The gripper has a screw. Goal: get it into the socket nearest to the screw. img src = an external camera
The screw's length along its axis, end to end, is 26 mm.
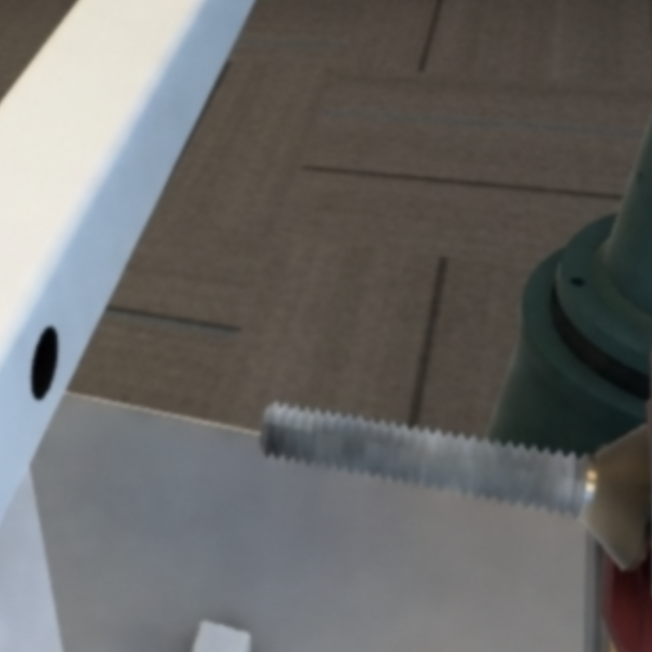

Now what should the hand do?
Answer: Shift the screw 2.1 mm up in the image and 4.7 mm towards the camera. Then slide it straight in.
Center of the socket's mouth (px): [44, 363]
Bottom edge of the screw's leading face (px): [259, 457]
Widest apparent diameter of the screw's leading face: 59 px
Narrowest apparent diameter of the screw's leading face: 7 px
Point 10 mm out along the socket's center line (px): [162, 383]
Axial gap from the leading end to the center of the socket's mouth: 17.7 mm
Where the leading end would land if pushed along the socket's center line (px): [57, 389]
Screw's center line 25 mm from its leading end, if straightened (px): [630, 496]
